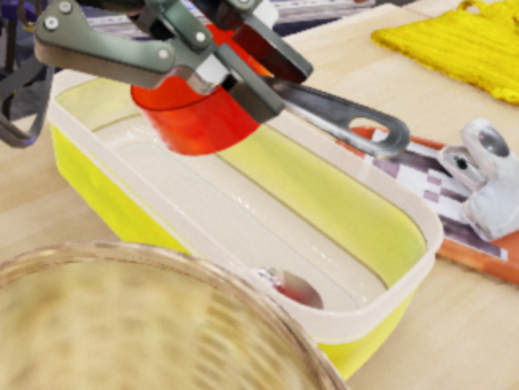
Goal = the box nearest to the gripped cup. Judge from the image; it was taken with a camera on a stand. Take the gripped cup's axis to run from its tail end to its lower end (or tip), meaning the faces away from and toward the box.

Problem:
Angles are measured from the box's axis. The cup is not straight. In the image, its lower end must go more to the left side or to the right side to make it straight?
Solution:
left
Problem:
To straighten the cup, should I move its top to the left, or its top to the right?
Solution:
Top to the right
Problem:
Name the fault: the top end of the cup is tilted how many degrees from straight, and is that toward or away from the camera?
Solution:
10 degrees toward the camera
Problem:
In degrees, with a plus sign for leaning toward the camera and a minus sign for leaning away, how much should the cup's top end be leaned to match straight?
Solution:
-10°
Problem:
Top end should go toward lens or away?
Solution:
away
